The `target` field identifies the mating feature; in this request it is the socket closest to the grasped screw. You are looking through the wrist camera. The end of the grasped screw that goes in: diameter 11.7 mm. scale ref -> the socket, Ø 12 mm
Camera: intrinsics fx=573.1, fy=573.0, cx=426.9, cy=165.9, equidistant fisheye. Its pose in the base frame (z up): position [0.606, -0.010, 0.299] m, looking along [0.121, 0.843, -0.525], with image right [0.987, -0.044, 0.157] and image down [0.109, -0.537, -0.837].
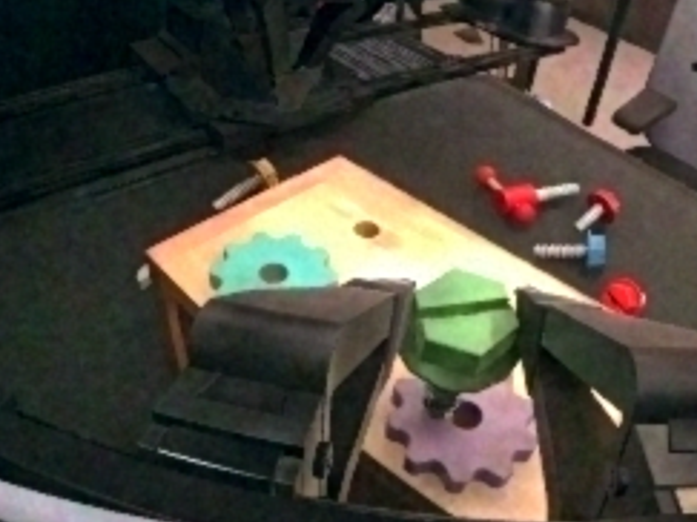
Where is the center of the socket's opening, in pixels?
(465, 414)
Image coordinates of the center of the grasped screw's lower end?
(437, 405)
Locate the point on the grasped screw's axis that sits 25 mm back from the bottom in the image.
(447, 370)
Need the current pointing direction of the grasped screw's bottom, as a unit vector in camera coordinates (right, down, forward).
[-0.10, 0.75, 0.66]
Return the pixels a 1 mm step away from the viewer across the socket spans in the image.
2.4
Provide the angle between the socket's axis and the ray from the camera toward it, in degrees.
35.3
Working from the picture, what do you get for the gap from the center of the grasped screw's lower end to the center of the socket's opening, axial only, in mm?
4
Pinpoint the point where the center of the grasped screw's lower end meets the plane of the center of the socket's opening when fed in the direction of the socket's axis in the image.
(435, 411)
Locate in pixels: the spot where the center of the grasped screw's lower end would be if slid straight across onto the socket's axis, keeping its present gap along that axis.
(467, 408)
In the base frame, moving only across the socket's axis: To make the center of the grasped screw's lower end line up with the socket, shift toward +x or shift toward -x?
+x
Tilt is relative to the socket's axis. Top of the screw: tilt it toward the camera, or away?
Away
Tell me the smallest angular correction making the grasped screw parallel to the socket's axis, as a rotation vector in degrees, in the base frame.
[-9, 4, 0]
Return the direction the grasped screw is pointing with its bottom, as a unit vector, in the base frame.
[0.06, 0.16, -0.99]
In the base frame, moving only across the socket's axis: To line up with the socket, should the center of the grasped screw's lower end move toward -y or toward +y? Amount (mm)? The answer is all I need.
1 mm -y
